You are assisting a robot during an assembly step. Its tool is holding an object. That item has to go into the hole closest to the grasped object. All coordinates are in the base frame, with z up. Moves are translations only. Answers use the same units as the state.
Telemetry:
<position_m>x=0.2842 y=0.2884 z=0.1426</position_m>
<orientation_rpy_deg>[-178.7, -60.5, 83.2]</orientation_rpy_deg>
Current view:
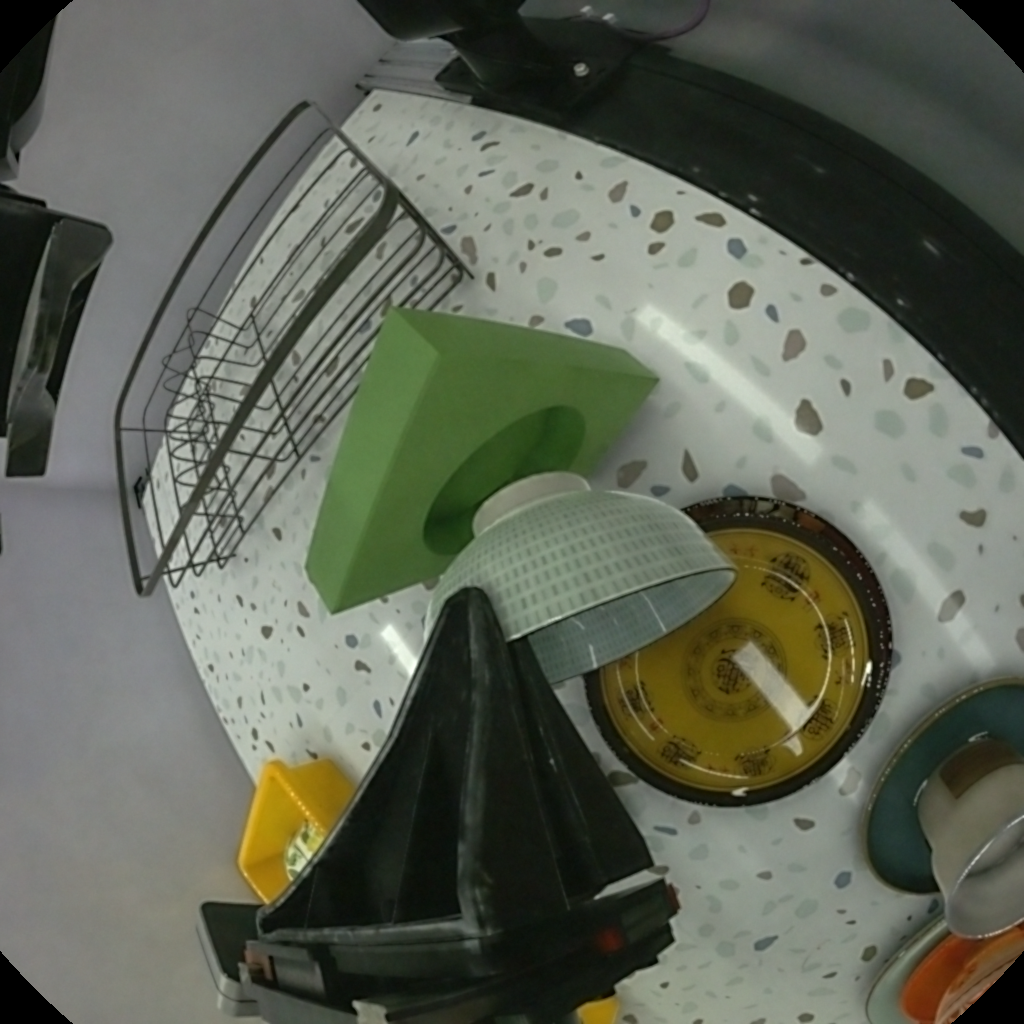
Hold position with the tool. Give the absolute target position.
x=0.2842 y=0.2884 z=0.1426
